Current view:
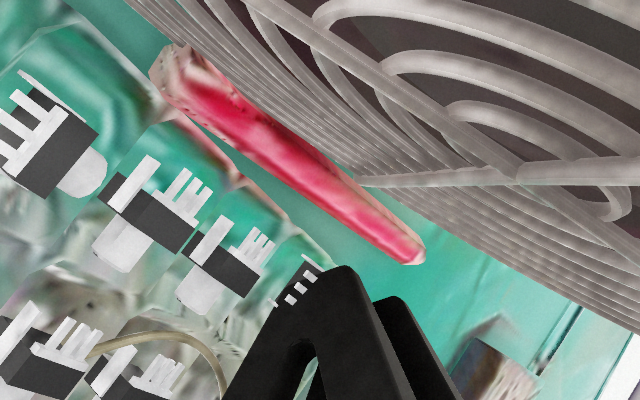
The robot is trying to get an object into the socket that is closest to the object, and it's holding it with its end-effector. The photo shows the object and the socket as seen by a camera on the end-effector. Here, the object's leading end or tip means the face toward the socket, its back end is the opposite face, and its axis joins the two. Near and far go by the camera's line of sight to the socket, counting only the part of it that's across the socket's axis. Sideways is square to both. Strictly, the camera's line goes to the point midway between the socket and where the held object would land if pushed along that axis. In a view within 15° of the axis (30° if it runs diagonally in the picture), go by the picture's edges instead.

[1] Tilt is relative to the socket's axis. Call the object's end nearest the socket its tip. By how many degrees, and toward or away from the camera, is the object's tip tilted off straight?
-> 15 degrees, away from the camera.
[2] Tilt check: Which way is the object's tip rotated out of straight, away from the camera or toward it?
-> The tip is rotated 15° away from the camera.
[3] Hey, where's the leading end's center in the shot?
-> [296, 285]
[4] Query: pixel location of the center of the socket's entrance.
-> [279, 295]
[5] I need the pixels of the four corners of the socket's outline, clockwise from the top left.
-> [295, 227], [332, 265], [265, 358], [217, 330]
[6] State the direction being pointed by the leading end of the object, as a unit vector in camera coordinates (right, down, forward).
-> [-0.56, -0.29, 0.78]
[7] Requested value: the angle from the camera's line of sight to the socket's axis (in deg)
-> 55 degrees
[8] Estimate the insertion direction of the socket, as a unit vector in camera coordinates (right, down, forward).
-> [-0.70, -0.39, 0.60]
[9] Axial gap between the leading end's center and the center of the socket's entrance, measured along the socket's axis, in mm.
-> 2 mm
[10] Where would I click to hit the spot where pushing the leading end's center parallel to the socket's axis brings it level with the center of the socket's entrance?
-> [289, 280]
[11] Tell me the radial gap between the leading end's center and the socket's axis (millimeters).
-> 3 mm
